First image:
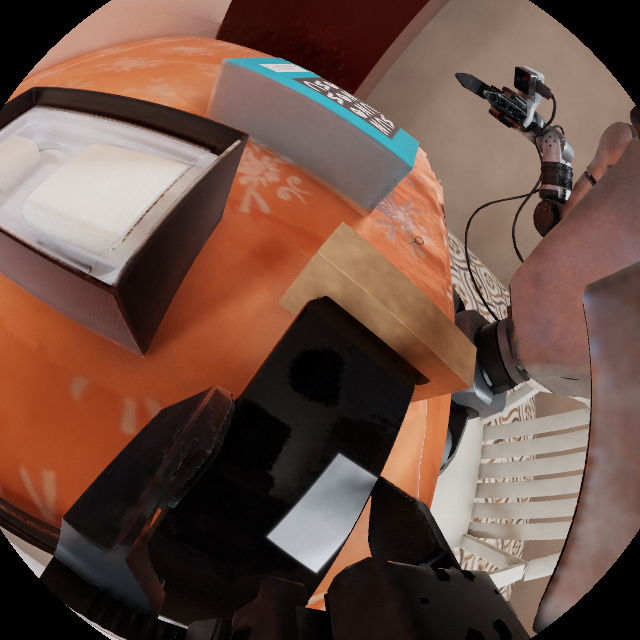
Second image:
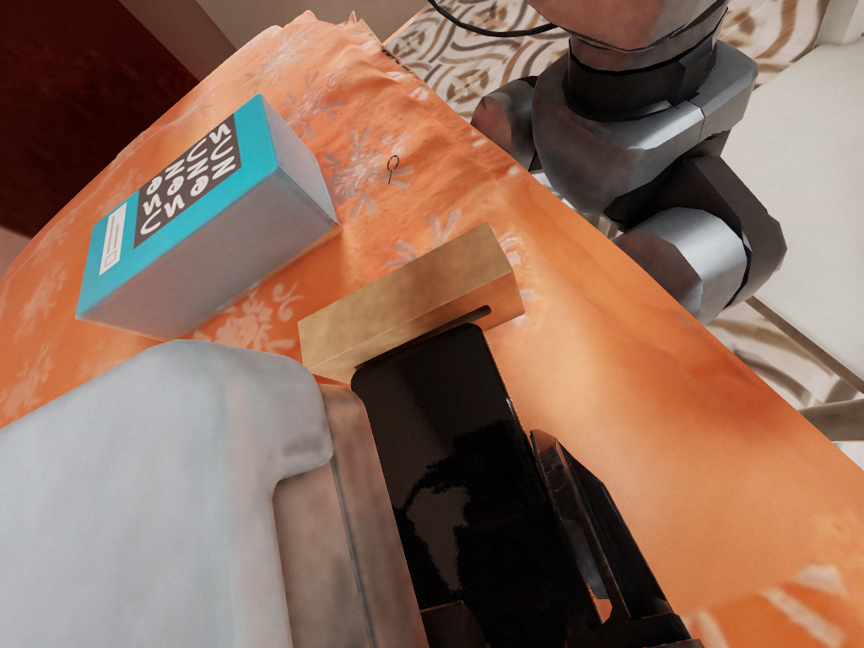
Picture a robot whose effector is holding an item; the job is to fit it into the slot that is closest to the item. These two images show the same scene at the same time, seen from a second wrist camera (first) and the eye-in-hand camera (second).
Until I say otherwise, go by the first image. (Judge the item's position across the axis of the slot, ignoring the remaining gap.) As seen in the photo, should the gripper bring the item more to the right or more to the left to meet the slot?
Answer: It should bring it more to the right.
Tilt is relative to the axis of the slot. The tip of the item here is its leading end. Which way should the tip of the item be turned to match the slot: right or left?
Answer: Left
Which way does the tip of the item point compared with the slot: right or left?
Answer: Right
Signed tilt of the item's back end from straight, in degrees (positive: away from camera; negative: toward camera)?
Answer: +2°
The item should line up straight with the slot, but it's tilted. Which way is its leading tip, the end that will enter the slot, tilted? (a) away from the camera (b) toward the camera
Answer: b
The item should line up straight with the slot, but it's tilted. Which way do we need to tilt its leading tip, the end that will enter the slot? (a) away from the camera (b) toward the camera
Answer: a
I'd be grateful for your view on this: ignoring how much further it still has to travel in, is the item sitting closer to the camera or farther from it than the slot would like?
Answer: closer
